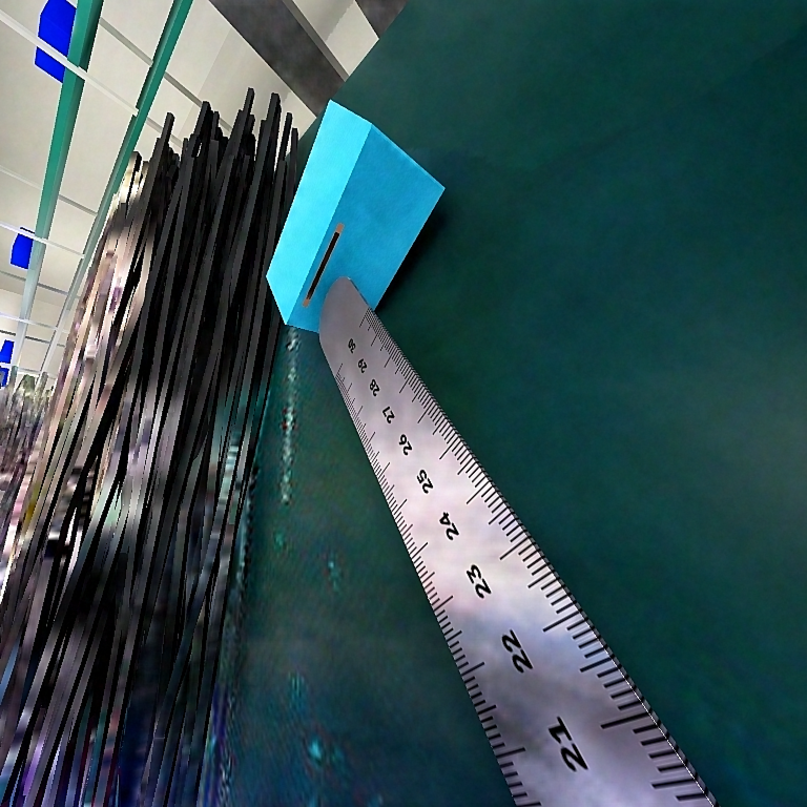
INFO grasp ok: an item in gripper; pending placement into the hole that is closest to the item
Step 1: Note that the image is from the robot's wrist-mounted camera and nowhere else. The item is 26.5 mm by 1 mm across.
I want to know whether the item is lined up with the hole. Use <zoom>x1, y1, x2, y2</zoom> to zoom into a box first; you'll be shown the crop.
<zoom>160, 200, 480, 520</zoom>
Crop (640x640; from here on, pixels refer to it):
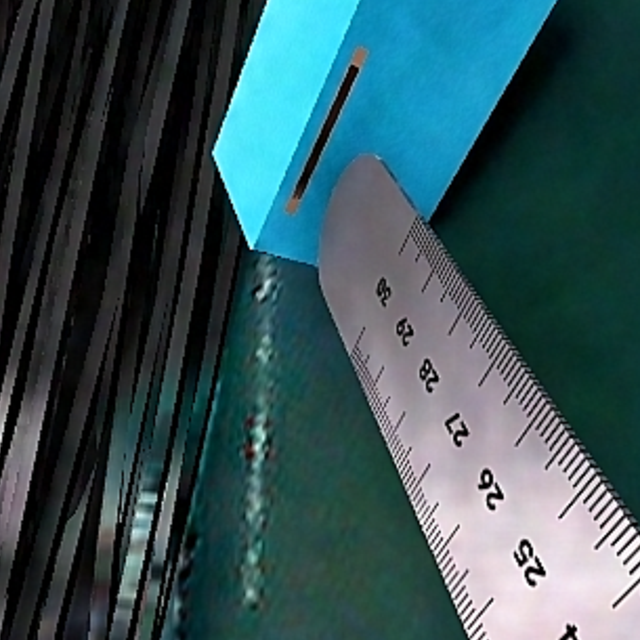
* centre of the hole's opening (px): [323, 136]
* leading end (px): [333, 196]
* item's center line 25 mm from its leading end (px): [371, 268]
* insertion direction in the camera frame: [-0.44, -0.71, 0.55]
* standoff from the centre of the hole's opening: 8.1 mm
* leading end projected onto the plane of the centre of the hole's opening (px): [320, 174]

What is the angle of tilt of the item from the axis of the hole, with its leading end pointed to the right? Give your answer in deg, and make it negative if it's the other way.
1

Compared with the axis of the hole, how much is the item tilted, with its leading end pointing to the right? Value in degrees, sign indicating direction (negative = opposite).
1

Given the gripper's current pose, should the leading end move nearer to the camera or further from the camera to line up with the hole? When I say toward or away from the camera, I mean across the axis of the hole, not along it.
nearer

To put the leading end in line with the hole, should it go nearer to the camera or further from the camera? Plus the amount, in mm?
6.1 mm nearer

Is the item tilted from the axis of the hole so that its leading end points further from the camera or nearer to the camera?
further

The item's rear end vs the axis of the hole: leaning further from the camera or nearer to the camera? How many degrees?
5 degrees nearer

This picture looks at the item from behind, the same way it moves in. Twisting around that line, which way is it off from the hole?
Counterclockwise.

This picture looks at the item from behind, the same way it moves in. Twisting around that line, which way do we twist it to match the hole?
Clockwise.
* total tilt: 5 degrees
